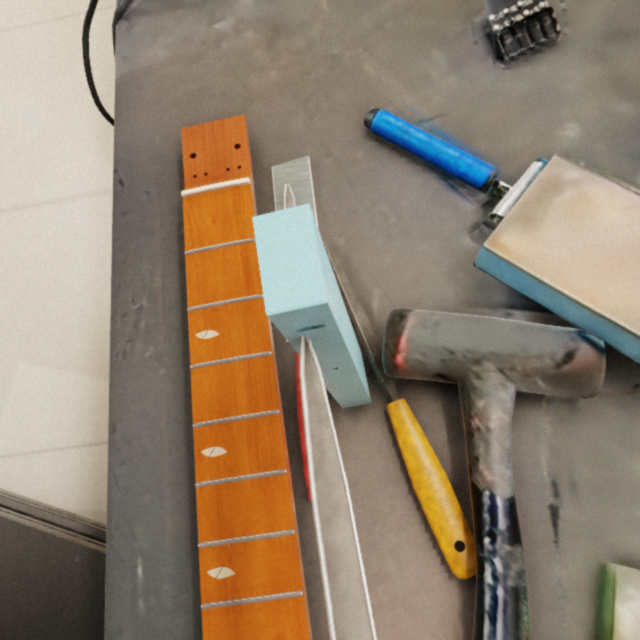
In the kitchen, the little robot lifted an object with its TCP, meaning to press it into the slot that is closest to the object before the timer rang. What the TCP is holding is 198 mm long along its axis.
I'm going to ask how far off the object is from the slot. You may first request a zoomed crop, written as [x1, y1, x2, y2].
[220, 290, 390, 460]
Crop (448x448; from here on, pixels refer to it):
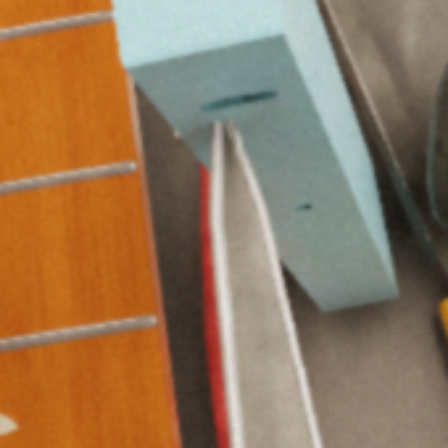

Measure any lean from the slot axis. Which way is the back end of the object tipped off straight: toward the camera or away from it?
The back end is tipped toward the camera.

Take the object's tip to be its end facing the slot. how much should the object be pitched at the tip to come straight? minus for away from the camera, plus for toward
+6.2°

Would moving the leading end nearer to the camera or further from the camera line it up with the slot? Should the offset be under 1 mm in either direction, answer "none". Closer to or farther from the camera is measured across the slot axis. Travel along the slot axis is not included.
Nearer

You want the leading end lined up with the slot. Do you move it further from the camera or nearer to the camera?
Nearer
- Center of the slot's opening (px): (238,100)
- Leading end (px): (222,122)
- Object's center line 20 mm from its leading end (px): (250,296)
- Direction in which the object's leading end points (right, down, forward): [-0.16, -0.89, 0.43]
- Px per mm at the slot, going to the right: 9.4

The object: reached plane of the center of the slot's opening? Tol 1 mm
Yes
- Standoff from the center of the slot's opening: 0.5 mm
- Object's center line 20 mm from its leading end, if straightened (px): (252,301)
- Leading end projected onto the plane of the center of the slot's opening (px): (221,118)
